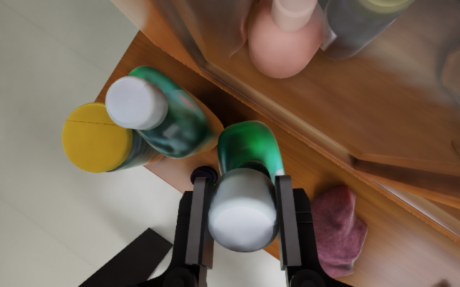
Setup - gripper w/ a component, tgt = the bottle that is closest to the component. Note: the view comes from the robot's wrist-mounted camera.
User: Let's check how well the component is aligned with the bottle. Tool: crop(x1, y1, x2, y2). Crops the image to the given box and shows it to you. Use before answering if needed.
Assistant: crop(190, 150, 290, 250)
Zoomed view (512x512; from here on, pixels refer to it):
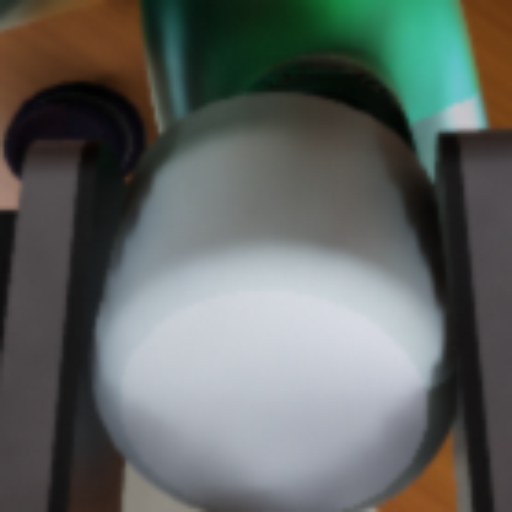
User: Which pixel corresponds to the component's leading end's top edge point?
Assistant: (278,91)
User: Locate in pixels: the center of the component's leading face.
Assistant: (280,227)
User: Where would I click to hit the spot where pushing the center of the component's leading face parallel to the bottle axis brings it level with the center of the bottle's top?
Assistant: (285,195)
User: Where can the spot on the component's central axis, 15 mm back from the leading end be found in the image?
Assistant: (275,334)
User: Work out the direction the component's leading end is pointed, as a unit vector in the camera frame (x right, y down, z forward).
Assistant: [0.08, -0.45, 0.89]
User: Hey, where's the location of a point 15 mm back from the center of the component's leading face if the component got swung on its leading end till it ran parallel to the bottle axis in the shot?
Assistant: (275,262)
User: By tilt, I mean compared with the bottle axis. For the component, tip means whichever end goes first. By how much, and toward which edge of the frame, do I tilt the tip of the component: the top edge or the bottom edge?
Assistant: 26.3° toward the bottom edge
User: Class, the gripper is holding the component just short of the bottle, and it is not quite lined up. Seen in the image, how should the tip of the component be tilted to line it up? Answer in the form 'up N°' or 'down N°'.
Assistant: down 26.3°
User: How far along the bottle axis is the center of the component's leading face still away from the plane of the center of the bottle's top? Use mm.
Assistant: Hard to tell when looking along the axis: about 6 to 22 mm. A look from the side would help.
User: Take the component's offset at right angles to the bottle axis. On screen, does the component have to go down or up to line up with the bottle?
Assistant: Up
